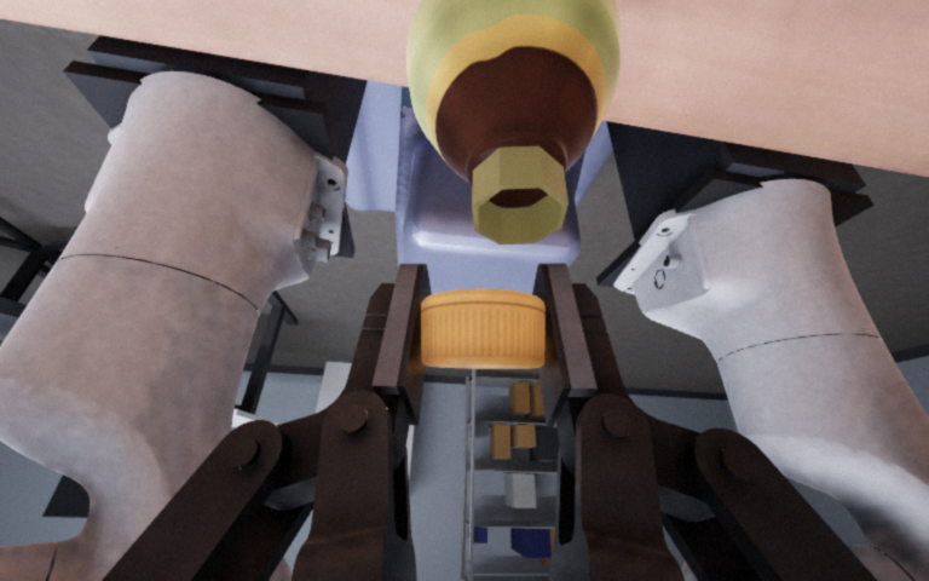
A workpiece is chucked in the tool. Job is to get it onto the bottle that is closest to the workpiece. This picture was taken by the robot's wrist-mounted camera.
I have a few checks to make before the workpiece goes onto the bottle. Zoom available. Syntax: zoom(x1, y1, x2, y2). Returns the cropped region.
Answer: zoom(340, 90, 630, 380)
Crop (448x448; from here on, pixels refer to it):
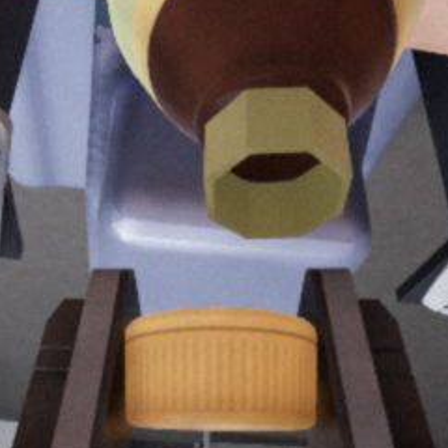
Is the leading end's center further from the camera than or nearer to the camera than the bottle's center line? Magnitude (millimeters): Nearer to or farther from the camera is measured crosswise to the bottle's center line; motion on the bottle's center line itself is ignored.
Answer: 6.8 mm further
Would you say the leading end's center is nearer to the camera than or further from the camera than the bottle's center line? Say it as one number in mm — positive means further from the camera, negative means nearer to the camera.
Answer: 6.8
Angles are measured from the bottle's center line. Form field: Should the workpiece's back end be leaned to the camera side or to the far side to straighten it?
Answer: The back end should be leaned 13° to the camera side.
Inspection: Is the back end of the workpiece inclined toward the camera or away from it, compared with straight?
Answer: The back end is inclined 13° away from the camera.
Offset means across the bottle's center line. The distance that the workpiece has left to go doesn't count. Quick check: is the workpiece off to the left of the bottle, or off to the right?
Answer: It's off to the left.
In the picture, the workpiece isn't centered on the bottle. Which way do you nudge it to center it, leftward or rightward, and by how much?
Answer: Rightward, 10.0 mm
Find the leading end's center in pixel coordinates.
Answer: [219, 328]
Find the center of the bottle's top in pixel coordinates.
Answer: [275, 197]
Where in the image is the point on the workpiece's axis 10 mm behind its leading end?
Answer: [219, 388]
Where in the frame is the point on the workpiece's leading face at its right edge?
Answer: [315, 328]
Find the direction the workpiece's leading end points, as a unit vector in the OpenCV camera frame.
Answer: [0.02, -0.97, 0.25]
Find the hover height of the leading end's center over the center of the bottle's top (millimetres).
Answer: 21.9
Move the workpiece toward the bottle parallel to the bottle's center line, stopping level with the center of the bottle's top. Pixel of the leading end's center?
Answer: [220, 223]
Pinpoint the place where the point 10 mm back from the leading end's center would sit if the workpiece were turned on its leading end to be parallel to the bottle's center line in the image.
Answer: [219, 385]
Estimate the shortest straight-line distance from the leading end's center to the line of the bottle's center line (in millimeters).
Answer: 12.1
